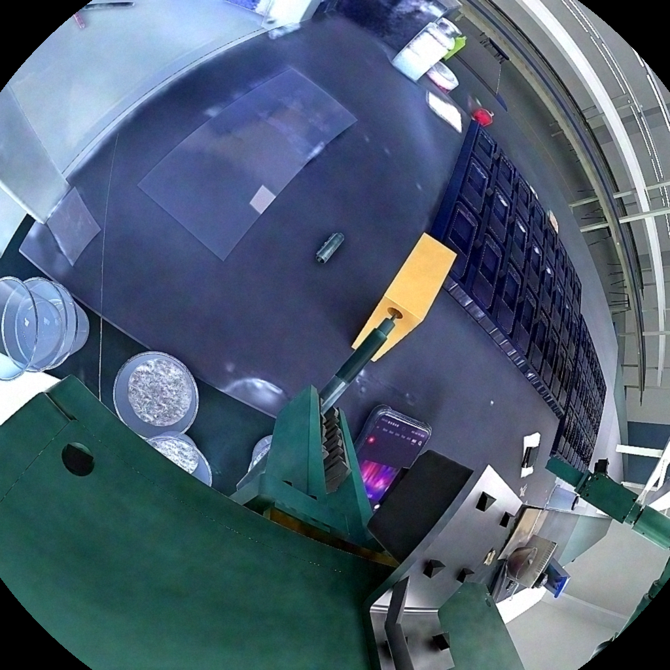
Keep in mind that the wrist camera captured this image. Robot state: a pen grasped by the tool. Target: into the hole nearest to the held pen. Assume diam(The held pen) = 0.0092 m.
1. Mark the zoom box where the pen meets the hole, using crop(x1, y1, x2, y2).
crop(330, 250, 430, 350)
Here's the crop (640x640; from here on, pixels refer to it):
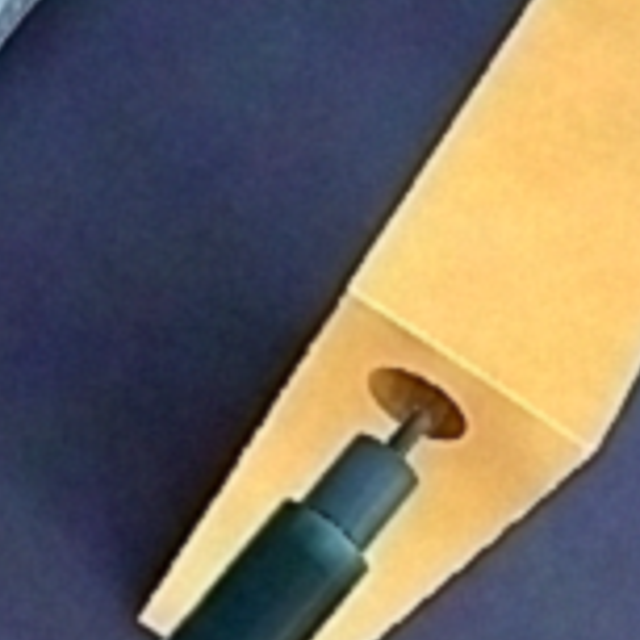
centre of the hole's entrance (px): (416,404)
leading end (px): (426,411)
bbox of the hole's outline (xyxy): [367, 367, 466, 440]
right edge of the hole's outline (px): (465,434)
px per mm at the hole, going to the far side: 5.1
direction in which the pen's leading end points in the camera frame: [0.65, -0.74, 0.16]
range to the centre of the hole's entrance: 16.3 cm
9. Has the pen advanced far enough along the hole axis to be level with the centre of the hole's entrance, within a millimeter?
no
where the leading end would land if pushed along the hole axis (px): (454,365)
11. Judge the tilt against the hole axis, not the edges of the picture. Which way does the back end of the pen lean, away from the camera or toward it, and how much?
Away from the camera, 7 degrees.
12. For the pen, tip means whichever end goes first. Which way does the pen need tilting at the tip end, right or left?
Left
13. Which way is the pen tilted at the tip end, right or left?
Right
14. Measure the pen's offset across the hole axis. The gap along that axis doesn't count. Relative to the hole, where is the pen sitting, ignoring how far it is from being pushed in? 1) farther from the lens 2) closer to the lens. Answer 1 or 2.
2
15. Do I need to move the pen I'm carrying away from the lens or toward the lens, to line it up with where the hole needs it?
I need to move it away from the lens.
